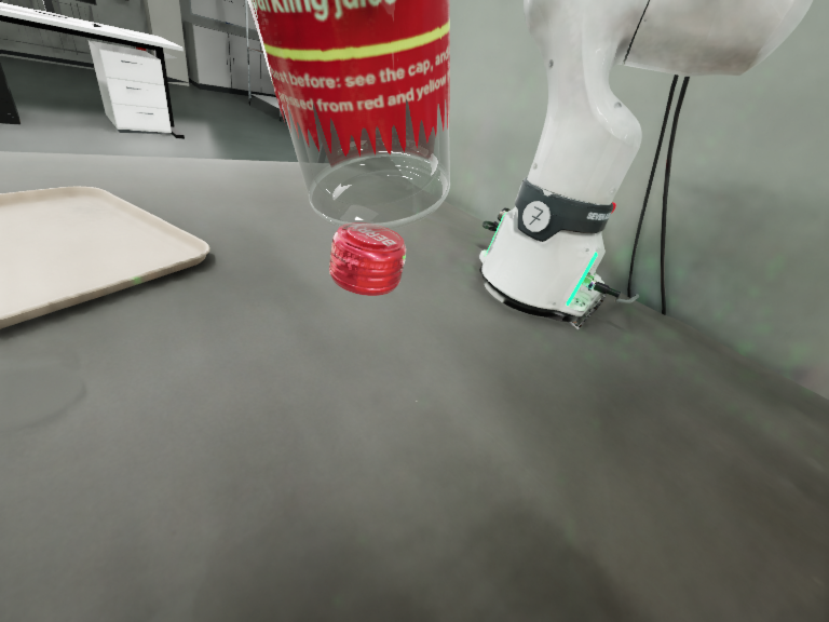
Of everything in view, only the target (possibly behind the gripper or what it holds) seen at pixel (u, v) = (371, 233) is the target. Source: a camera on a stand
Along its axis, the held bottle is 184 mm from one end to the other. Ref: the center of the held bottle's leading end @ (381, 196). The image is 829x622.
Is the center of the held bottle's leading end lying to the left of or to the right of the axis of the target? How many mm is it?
right, 1.2 mm
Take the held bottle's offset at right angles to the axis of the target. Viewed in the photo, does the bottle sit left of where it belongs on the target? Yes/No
No
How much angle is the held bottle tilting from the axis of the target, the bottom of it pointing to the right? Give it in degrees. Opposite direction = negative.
16
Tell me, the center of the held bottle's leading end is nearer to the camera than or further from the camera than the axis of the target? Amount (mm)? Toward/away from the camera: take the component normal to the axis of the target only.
further, 14.3 mm
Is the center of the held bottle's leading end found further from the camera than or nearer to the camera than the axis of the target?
further
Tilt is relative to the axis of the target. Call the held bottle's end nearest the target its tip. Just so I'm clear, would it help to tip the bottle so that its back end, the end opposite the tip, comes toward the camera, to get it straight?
No
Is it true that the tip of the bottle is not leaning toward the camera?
Yes
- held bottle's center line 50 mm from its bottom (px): (357, 37)
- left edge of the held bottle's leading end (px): (318, 198)
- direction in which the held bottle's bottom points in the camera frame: [0.06, 0.66, 0.75]
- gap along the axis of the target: 10.1 mm
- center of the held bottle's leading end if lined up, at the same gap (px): (375, 207)
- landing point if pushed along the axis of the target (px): (377, 220)
